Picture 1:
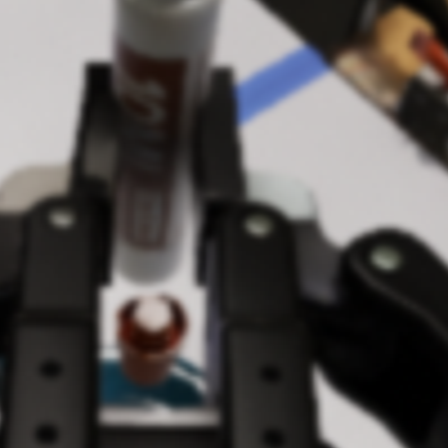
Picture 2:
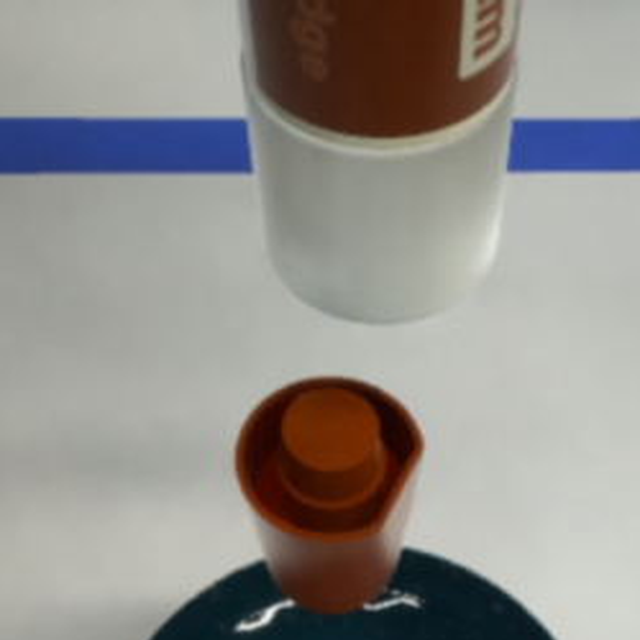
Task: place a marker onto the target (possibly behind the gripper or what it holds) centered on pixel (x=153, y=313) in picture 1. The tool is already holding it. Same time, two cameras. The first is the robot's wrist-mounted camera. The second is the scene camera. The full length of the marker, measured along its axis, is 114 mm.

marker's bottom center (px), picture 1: x=146, y=251
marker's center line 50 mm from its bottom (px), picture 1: x=157, y=127
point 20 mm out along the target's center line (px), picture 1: x=159, y=273
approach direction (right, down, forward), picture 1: [-0.10, 0.61, 0.78]
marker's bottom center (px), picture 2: x=380, y=233
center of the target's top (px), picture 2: x=330, y=428
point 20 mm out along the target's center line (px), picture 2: x=329, y=296
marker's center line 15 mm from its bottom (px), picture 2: x=380, y=71
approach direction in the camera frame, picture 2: [-0.08, 0.43, 0.90]
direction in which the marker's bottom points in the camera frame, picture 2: [-0.05, 0.48, 0.88]
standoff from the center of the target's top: 26.1 mm
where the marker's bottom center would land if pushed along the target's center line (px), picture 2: x=371, y=417
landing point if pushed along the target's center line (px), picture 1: x=140, y=304
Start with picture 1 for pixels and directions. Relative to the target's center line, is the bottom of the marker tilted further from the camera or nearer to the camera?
further
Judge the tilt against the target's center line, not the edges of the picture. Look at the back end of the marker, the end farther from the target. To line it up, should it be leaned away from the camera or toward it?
Away
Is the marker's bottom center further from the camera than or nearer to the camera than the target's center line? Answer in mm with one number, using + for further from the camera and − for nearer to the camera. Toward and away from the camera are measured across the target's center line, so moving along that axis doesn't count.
2.0
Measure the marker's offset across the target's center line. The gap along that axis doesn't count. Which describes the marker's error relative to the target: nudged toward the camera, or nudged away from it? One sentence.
It's nudged away from the camera.
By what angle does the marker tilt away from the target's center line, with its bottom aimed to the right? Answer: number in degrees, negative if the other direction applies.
1
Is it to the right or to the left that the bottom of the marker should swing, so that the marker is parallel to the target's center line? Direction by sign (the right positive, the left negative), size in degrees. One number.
-1
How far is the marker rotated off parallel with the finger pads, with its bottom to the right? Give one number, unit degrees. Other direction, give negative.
0
